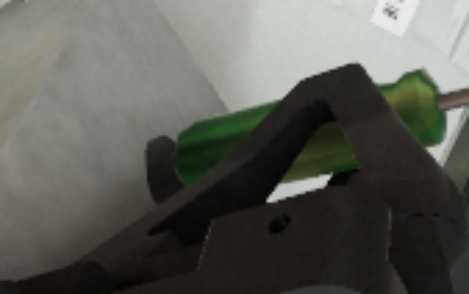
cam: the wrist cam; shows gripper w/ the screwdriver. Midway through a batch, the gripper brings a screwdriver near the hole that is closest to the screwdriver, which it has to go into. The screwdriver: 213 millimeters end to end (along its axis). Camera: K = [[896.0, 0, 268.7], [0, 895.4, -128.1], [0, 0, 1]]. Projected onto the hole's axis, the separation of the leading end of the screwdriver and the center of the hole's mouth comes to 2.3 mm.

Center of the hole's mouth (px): (172, 180)
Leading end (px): (183, 164)
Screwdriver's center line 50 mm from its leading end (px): (382, 116)
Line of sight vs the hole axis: 61.4°
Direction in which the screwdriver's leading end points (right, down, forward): [-0.88, 0.32, 0.36]
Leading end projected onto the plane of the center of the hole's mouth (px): (175, 167)
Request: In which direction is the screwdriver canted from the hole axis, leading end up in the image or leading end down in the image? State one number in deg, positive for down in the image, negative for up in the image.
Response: -8.5
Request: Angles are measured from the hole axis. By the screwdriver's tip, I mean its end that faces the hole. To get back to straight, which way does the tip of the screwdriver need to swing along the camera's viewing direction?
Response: Toward the camera
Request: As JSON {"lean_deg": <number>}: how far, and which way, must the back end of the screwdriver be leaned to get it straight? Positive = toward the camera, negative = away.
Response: {"lean_deg": -4.2}
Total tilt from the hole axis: 9.5°
